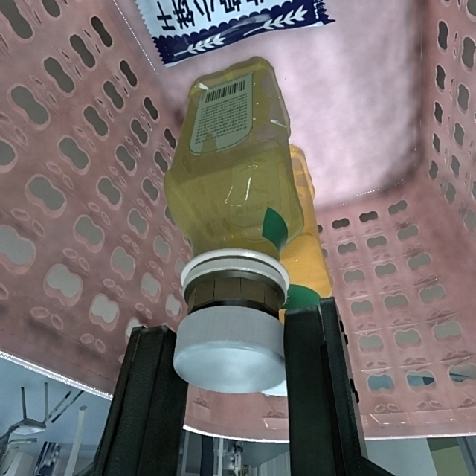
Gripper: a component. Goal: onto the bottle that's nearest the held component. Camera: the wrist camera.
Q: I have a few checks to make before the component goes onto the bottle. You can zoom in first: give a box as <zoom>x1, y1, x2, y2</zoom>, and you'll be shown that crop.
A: <zoom>160, 260, 320, 420</zoom>
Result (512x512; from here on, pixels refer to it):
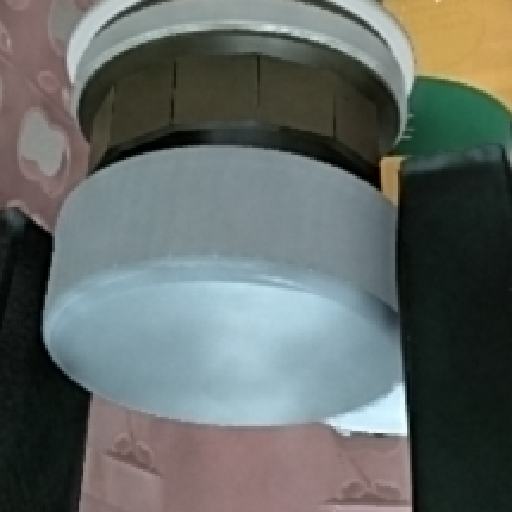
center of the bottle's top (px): (236, 195)
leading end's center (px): (234, 243)
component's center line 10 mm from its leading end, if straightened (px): (231, 336)
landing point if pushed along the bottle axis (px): (236, 202)
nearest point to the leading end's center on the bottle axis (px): (234, 237)
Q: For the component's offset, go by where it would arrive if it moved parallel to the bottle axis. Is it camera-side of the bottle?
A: No.
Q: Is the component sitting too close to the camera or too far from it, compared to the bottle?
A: Too far
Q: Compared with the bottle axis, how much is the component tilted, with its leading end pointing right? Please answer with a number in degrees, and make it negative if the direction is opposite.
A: 2
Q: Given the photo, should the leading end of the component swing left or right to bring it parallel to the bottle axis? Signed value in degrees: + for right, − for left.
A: -2
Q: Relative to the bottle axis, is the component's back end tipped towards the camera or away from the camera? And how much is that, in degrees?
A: towards, 5°
